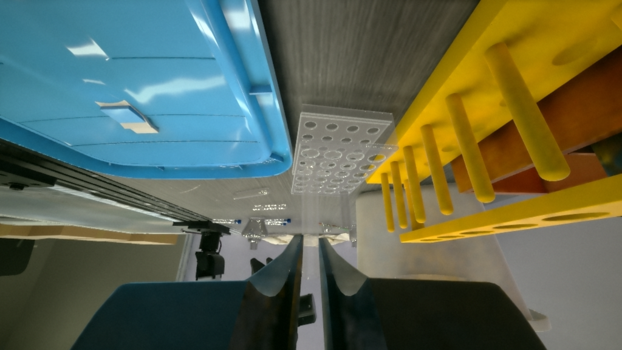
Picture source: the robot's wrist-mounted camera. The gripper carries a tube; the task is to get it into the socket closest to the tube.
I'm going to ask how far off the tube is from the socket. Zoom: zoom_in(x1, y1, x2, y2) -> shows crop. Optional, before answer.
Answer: zoom_in(270, 110, 370, 210)
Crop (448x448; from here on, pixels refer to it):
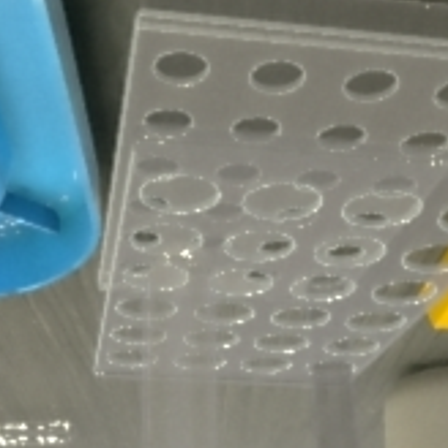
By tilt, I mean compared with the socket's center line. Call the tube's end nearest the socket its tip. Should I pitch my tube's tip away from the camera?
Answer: Yes.
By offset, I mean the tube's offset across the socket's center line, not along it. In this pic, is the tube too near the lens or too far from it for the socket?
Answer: Too near
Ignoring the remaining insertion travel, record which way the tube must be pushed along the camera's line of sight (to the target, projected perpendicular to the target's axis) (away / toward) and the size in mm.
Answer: Away, 6.5 mm
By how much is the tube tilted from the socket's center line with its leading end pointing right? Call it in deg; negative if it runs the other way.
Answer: -1
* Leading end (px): [178, 241]
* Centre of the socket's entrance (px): [179, 195]
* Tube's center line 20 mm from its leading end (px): [179, 360]
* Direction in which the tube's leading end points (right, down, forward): [-0.01, -0.98, 0.18]
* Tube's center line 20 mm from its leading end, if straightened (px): [177, 355]
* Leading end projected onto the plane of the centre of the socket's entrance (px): [179, 177]
